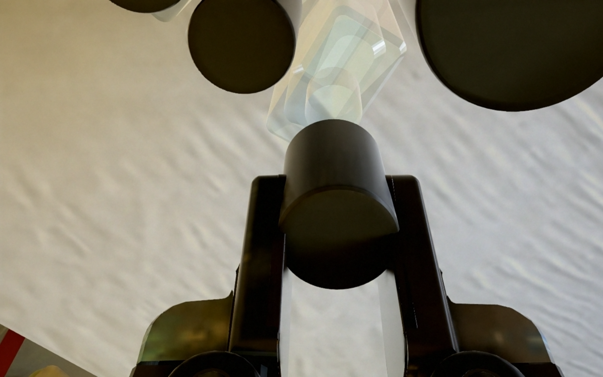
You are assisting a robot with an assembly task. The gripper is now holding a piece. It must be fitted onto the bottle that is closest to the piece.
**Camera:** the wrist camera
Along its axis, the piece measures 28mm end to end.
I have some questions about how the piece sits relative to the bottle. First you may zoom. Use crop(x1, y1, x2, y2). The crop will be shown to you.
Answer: crop(230, 30, 490, 290)
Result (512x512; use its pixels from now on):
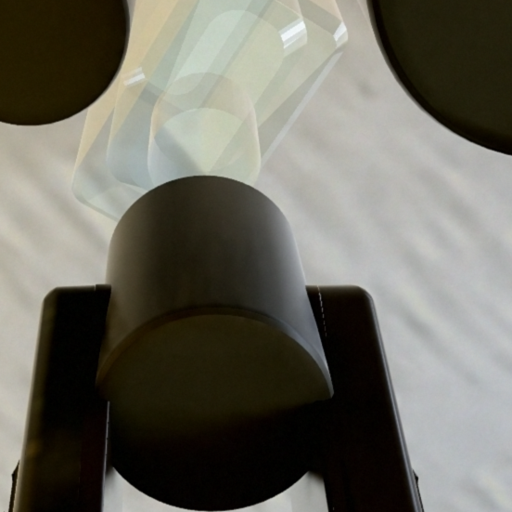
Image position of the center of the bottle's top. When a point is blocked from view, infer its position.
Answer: [204, 161]
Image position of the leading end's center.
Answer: [202, 264]
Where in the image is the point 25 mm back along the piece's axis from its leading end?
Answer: [212, 402]
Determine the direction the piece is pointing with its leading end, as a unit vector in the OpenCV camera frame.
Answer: [0.02, -0.48, 0.88]
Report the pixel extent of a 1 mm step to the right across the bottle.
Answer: 9.1
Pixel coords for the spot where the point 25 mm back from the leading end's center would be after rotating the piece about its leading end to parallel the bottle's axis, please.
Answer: [203, 413]
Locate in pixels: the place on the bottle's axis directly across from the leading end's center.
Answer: [204, 222]
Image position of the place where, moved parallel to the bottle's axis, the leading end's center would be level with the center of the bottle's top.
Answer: [202, 201]
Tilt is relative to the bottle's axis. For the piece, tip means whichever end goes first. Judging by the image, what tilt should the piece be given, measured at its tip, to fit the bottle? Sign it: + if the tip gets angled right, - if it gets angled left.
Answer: 2°
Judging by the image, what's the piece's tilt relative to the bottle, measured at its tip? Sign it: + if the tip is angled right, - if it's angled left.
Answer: -2°
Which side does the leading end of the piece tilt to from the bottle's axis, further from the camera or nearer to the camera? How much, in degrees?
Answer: further, 2°
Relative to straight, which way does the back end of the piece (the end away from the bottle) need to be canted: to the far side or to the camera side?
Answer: Far side
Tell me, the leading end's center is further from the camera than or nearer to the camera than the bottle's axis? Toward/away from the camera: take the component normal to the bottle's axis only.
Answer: further
